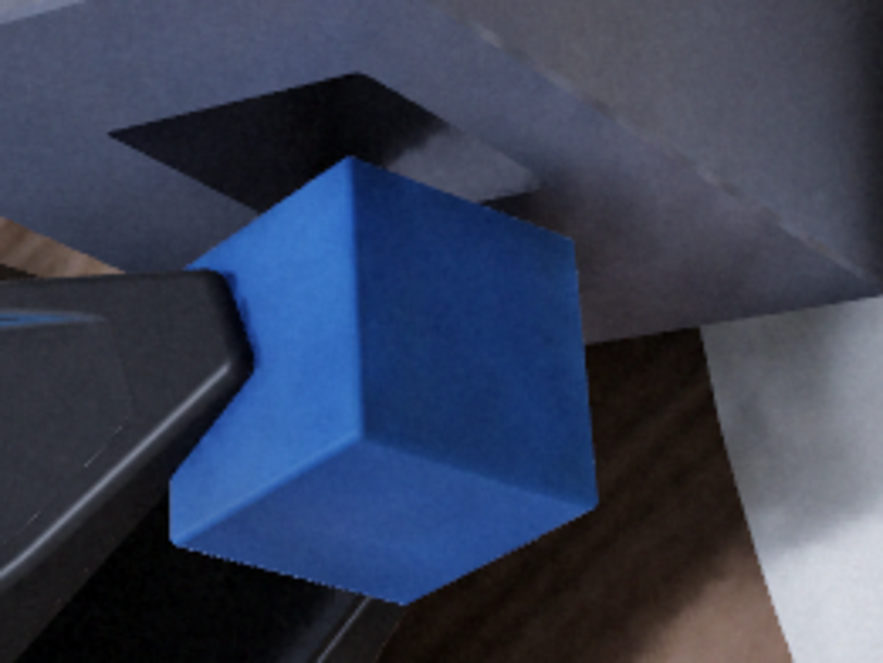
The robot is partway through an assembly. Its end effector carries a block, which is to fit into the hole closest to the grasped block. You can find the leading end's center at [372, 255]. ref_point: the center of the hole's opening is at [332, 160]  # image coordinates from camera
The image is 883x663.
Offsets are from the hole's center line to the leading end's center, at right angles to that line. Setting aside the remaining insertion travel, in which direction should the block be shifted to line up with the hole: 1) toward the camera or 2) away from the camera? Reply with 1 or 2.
1
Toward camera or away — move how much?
8.2 mm toward the camera.
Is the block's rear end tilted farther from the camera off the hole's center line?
No
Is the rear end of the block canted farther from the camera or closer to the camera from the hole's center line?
Closer
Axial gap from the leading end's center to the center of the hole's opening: 5.5 mm
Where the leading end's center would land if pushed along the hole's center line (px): [377, 197]
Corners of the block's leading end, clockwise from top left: [168, 274], [348, 151], [577, 237], [393, 348]
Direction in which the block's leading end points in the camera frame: [-0.06, -0.83, 0.56]
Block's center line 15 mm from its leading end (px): [379, 410]
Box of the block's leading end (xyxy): [168, 151, 577, 348]
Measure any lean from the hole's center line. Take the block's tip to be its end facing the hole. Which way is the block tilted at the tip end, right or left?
Left
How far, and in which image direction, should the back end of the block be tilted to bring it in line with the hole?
6° to the left
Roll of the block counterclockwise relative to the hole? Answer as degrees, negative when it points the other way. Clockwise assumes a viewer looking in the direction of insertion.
14
